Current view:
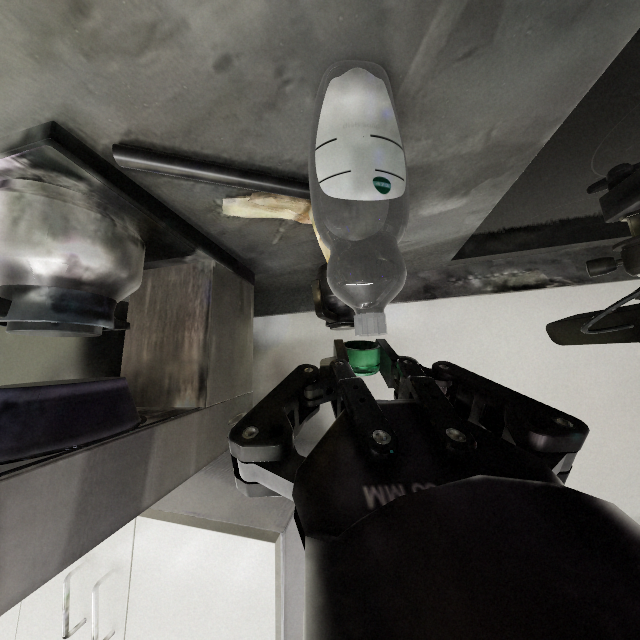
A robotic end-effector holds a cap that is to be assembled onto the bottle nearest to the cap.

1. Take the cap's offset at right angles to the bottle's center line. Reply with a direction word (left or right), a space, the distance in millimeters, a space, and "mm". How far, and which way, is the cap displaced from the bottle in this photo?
left 9 mm
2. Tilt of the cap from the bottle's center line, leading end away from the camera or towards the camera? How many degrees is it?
Towards, 17°
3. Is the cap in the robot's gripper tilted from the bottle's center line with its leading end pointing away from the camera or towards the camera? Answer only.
Towards
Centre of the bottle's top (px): (371, 335)
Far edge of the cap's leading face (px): (361, 340)
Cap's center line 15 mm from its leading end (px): (360, 363)
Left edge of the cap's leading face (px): (340, 344)
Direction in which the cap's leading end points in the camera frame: [-0.03, -0.99, -0.14]
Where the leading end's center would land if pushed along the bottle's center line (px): (359, 335)
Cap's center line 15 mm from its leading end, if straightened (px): (361, 364)
